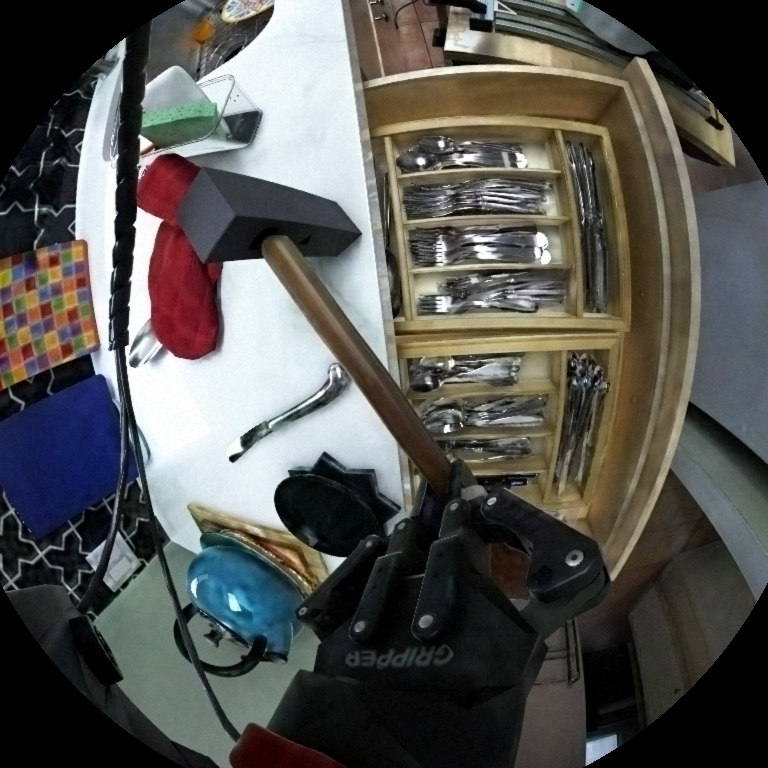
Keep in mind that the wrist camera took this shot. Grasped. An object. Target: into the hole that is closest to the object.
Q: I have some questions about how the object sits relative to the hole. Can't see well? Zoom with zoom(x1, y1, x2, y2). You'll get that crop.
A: zoom(250, 200, 350, 300)
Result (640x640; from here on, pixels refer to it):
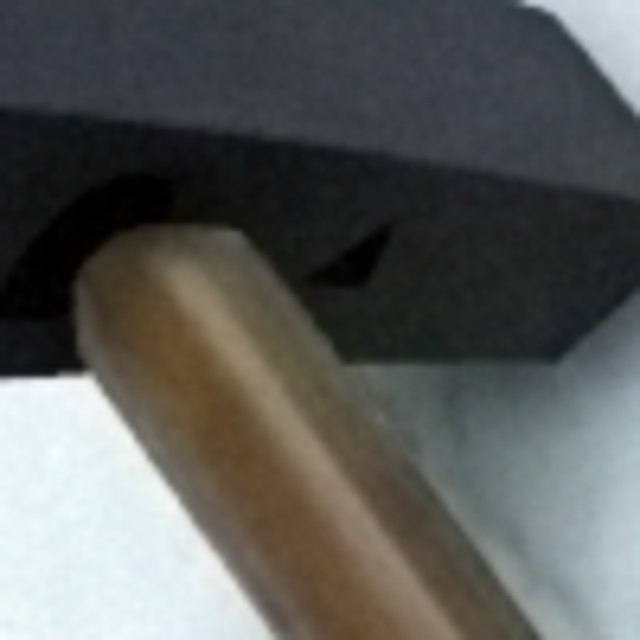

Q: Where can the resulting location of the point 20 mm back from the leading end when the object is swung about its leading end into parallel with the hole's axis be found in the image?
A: (263, 437)

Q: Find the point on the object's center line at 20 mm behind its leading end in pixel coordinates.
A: (263, 439)

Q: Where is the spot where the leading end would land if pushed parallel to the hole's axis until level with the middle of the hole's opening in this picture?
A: (120, 240)

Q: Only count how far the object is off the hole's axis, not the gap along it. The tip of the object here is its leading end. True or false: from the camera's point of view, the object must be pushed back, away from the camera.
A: False

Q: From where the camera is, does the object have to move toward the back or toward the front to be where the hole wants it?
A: front

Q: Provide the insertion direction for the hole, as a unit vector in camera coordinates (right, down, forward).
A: [-0.59, -0.80, -0.14]

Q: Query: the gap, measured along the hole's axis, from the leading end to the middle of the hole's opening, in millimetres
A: 2.6

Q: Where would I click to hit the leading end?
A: (136, 262)

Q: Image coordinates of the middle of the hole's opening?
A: (83, 250)
